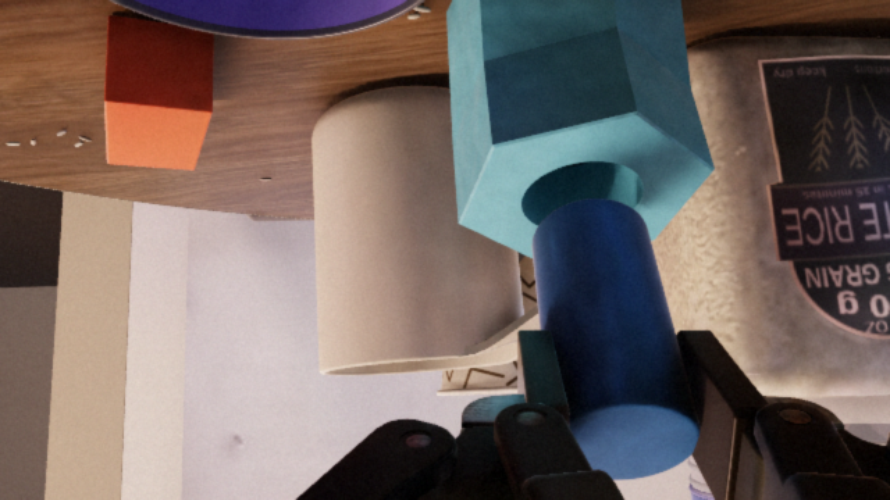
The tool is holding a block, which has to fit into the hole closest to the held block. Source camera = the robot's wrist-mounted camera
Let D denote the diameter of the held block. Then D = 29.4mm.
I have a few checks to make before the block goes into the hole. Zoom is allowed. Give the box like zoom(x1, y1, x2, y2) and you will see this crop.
zoom(300, 40, 760, 500)
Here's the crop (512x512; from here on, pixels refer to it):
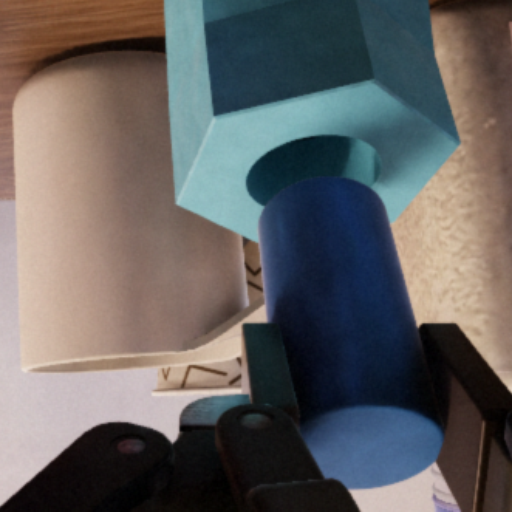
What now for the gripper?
Swing the block's back end 14° further from the camera, pivoting on its leading end. Then guide it straight in.
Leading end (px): [321, 222]
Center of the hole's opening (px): [313, 176]
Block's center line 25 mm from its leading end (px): [336, 305]
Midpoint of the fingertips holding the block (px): [345, 367]
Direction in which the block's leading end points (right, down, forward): [0.01, -0.70, 0.71]
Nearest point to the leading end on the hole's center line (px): [321, 222]
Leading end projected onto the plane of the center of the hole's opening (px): [313, 177]
